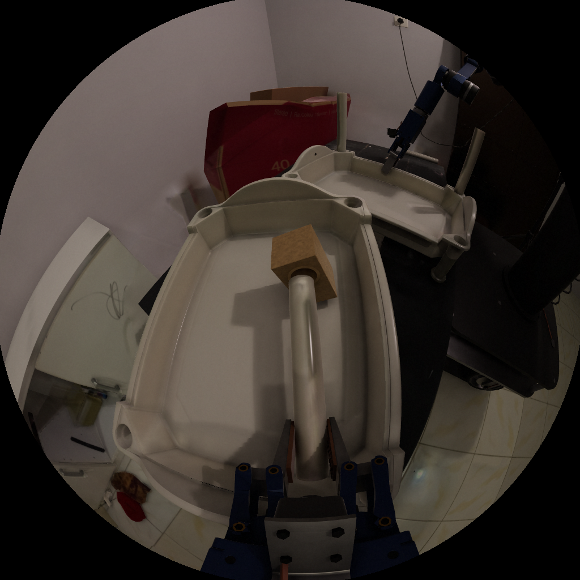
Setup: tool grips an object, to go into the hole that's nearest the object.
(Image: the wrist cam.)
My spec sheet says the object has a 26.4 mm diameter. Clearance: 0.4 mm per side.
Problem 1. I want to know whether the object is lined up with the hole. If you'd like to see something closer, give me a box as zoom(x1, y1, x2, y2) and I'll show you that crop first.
zoom(230, 240, 370, 380)
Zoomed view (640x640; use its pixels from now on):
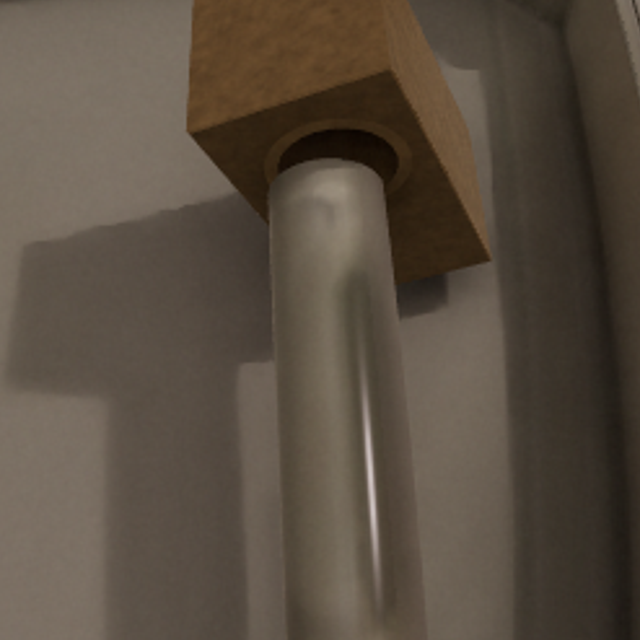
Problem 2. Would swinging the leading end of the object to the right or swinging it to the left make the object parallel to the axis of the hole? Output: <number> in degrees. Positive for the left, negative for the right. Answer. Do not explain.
-1
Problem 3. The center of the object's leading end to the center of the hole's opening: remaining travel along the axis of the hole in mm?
2.2 mm
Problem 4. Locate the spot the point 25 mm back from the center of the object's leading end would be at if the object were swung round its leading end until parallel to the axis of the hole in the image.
(331, 285)
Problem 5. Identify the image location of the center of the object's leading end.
(325, 191)
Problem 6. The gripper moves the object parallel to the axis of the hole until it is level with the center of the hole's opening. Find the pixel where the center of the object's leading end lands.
(325, 183)
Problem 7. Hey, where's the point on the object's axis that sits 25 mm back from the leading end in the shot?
(333, 287)
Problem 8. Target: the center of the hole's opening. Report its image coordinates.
(338, 167)
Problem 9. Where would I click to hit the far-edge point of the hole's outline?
(340, 201)
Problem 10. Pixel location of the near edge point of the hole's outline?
(336, 128)
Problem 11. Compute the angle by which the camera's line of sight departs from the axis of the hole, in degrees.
53
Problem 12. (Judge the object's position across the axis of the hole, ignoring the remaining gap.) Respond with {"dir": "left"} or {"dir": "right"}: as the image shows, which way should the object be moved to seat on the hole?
{"dir": "right"}
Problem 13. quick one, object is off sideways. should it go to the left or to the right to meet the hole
to the right
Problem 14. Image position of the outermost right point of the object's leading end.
(383, 186)
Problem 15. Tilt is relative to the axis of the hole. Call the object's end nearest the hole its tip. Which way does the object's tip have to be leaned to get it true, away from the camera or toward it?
Away
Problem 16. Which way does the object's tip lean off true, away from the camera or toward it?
Toward
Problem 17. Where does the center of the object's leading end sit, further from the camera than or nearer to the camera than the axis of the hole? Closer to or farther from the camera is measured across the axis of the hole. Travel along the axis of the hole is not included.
Further
